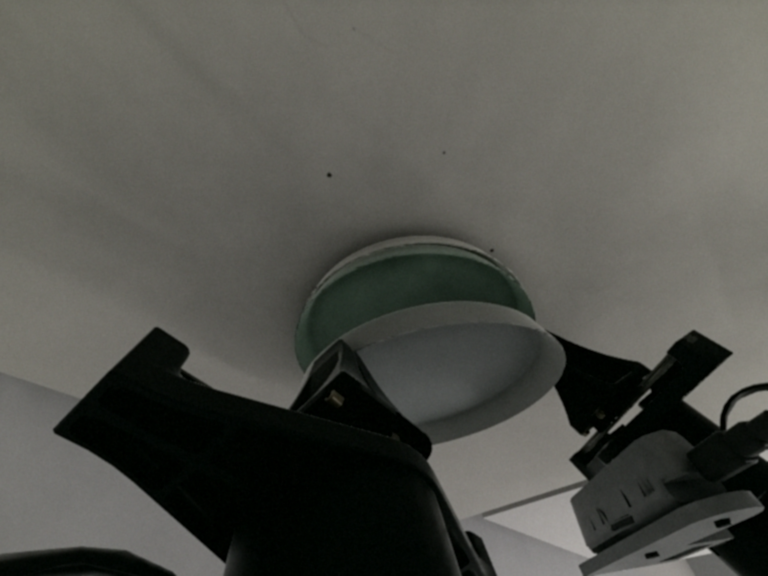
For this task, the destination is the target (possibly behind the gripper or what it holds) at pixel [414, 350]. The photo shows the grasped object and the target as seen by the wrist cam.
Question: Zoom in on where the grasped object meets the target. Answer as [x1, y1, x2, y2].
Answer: [140, 110, 590, 560]
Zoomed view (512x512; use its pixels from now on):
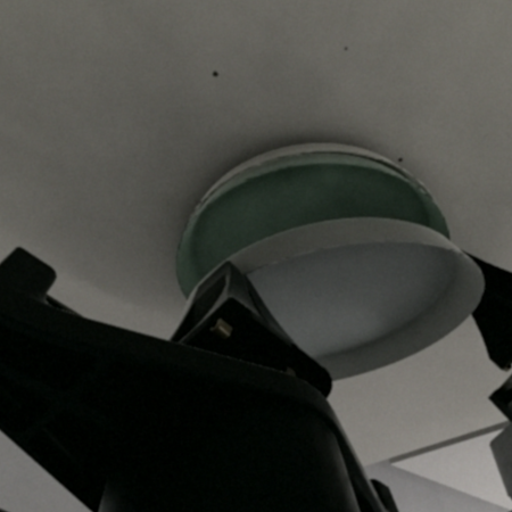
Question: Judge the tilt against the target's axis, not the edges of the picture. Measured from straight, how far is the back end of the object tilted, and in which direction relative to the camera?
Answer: 8°, away from the camera
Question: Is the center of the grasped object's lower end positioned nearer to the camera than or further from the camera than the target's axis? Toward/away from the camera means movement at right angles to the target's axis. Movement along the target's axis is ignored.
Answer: further
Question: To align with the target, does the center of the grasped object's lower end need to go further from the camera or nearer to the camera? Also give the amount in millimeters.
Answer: 3 mm nearer
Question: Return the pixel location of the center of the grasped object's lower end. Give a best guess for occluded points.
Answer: (322, 301)
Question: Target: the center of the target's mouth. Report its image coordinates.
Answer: (312, 273)
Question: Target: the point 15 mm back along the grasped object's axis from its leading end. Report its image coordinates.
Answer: (327, 323)
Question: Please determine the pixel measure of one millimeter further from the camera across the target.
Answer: 0.9
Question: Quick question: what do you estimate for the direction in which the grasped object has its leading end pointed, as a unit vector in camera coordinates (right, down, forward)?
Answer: [-0.15, -0.72, 0.68]
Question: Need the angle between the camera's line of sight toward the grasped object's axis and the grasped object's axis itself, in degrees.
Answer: 64
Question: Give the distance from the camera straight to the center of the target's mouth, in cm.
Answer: 26.1 cm
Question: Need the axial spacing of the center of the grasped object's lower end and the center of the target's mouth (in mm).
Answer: 22
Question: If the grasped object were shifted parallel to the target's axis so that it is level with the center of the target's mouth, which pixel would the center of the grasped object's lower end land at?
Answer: (317, 275)
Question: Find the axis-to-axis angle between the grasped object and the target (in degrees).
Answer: 9
